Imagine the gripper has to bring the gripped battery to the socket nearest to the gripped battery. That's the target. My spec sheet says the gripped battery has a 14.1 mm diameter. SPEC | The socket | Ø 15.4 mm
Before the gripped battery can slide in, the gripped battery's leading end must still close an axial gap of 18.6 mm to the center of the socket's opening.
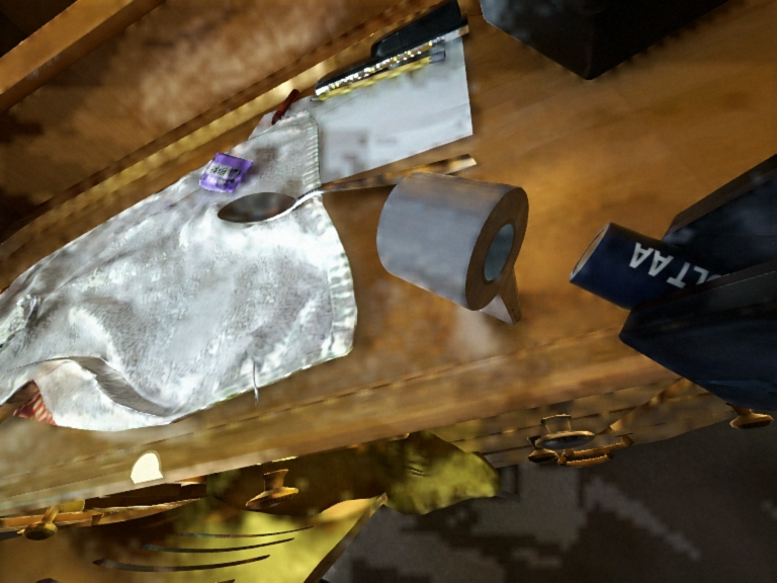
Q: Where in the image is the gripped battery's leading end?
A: (586, 252)
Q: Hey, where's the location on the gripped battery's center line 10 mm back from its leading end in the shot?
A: (639, 275)
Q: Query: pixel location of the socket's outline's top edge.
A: (510, 224)
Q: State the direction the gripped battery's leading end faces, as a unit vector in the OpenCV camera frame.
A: [-0.79, -0.50, 0.35]
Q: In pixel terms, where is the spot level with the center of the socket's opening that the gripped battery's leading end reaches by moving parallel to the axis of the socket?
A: (501, 230)
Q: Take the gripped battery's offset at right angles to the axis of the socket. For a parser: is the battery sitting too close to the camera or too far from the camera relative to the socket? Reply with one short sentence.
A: It is too close to the camera.
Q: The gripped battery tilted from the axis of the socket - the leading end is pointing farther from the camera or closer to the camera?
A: Closer
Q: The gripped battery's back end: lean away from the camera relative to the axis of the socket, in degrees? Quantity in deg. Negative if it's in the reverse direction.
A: 12.9
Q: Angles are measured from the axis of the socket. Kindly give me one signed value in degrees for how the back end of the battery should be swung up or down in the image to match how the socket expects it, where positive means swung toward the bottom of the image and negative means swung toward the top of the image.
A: -9.5°
